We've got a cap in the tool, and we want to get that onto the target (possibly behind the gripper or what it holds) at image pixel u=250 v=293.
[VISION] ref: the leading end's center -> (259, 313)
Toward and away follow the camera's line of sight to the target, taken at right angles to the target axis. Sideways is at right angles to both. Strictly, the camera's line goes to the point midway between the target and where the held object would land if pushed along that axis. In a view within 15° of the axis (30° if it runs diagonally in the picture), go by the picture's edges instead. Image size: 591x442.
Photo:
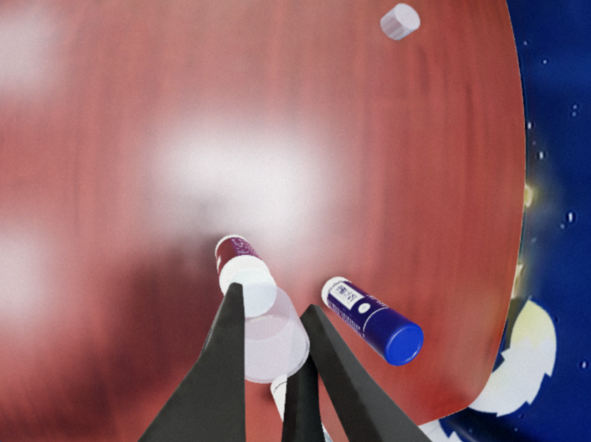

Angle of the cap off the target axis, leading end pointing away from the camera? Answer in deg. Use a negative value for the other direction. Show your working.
If it were straight, the cap would be seen about 24° from end-on
It's seen about 29° from end-on
Its back end leans 29 - 24 = 5° away from the camera, so its leading end points towards the camera
So: -5
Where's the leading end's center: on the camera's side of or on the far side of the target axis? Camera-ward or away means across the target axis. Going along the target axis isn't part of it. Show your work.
Leading end at (259, 313), target at (250, 293)
Gap along the axis ≈ 19.0 mm
Pushed straight on, it lands at (251, 296)
Its miss has a component of 3.6 px away from the camera
Scale that way ≈ 2.23 px/mm
Offset = 3.6 / 2.23 = 1.6 mm
So: Far side
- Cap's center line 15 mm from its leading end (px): (264, 335)
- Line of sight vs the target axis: 20°
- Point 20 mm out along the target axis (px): (258, 310)
